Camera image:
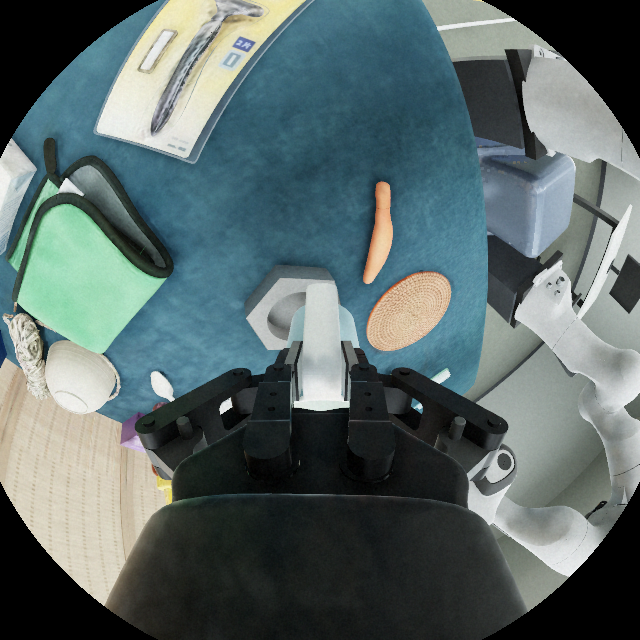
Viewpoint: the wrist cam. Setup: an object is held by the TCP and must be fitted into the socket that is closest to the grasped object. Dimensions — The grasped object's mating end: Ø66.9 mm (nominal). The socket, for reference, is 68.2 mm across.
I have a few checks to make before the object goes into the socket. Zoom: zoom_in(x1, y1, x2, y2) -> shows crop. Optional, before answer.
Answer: zoom_in(270, 230, 460, 420)
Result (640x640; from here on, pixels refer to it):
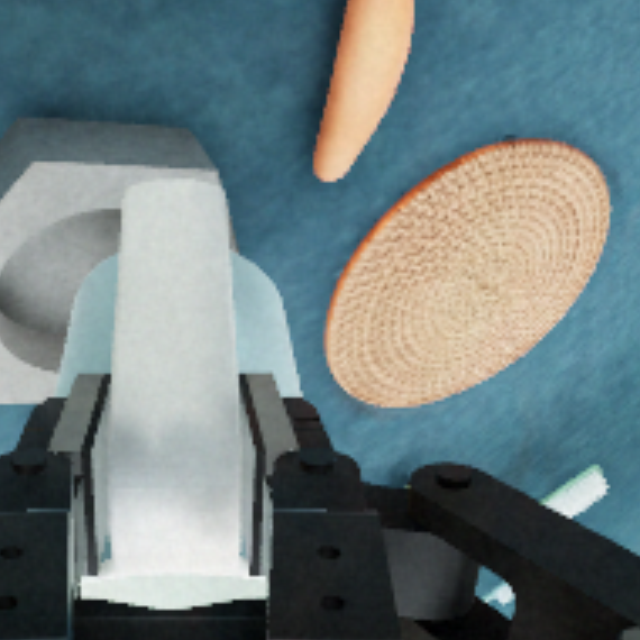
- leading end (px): (177, 312)
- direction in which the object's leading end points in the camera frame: [0.01, -0.73, 0.68]
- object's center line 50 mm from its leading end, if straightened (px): (236, 434)
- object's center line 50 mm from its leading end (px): (177, 449)
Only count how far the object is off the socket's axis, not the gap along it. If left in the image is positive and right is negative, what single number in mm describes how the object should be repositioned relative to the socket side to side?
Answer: +21.6 mm
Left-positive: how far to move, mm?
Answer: 21.6 mm
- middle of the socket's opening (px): (96, 297)
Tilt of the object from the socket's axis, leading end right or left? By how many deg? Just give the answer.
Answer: right, 19°
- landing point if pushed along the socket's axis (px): (162, 281)
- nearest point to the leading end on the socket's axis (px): (108, 330)
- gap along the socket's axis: 15.4 mm
